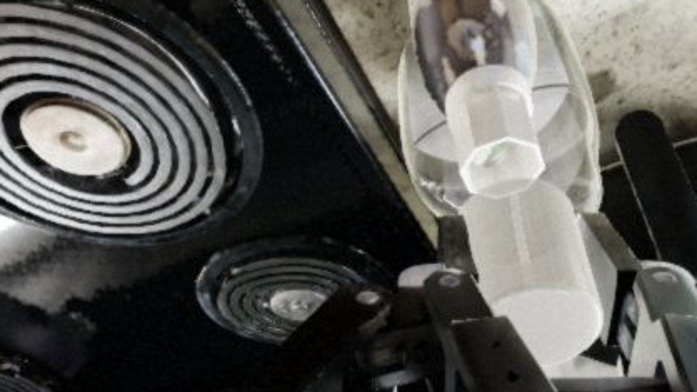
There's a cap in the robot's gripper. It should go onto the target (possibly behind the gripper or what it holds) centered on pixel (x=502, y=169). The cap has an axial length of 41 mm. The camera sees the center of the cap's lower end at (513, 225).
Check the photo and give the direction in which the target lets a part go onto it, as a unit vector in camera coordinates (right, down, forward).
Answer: [-0.05, -0.80, 0.60]
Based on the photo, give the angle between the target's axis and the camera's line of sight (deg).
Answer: 46°
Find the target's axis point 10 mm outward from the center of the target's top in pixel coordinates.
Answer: (506, 190)
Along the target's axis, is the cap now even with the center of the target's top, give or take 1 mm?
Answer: no
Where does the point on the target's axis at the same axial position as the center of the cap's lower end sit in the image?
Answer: (519, 243)
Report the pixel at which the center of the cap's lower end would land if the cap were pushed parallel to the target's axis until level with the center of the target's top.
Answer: (496, 150)
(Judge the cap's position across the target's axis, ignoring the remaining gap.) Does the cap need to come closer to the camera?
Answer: No.
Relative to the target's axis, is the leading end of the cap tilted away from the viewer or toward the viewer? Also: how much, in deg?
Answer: away, 9°
